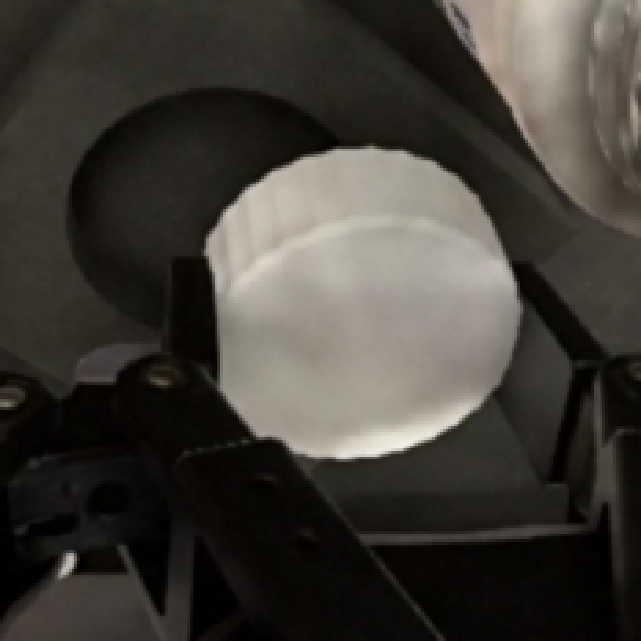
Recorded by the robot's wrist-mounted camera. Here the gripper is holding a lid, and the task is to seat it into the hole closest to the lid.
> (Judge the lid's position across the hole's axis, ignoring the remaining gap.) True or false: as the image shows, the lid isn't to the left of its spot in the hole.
True
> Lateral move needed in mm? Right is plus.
-20.9 mm
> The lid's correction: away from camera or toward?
Toward the camera.
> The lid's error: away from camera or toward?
Away from the camera.
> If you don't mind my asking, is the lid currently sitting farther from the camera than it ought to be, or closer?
farther
